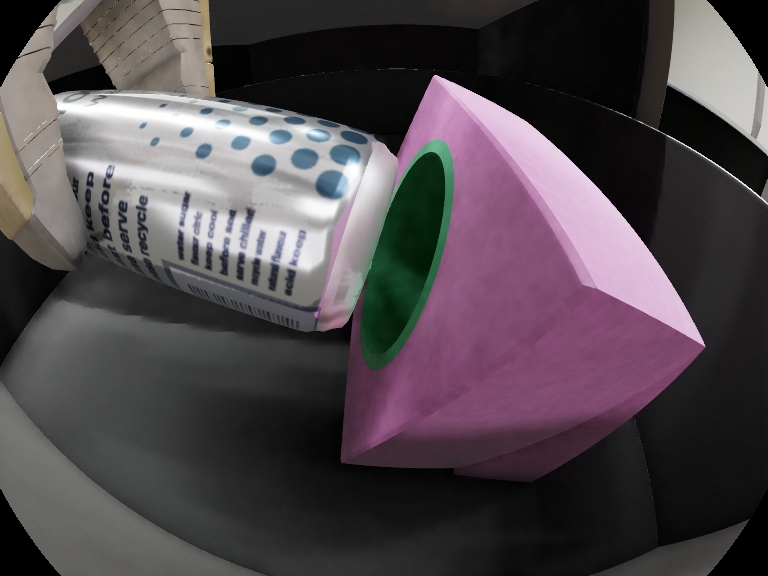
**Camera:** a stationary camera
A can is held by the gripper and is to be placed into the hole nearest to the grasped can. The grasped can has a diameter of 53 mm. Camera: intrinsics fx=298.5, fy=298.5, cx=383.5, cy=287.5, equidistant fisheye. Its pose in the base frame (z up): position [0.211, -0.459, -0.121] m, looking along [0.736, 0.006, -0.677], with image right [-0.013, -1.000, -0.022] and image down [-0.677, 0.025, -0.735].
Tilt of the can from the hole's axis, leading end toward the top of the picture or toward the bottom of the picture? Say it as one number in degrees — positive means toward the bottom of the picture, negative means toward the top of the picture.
+2

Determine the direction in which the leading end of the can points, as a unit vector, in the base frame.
[-0.09, -0.93, -0.35]

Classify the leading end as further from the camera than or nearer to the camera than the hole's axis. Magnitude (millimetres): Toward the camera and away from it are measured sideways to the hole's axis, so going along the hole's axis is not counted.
nearer, 0.7 mm

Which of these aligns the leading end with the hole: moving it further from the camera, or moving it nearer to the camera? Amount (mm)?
further, 0.7 mm

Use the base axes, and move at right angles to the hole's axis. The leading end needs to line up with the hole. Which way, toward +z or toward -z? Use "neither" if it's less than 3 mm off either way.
neither

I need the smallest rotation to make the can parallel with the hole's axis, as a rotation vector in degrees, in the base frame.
[1, -2, 5]

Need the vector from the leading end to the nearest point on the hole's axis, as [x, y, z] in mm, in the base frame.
[0.5, 0.2, -0.6]

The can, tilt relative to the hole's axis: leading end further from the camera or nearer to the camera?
nearer

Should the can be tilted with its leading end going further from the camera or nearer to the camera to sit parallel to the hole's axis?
further
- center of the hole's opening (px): (394, 251)
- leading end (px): (369, 242)
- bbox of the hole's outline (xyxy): [363, 152, 445, 355]
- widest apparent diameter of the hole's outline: 211 px
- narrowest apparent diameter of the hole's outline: 58 px
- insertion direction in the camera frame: [0.94, 0.24, 0.25]
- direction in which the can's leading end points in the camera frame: [0.94, 0.29, 0.16]
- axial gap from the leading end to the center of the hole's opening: 7.4 mm
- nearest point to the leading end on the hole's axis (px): (368, 243)
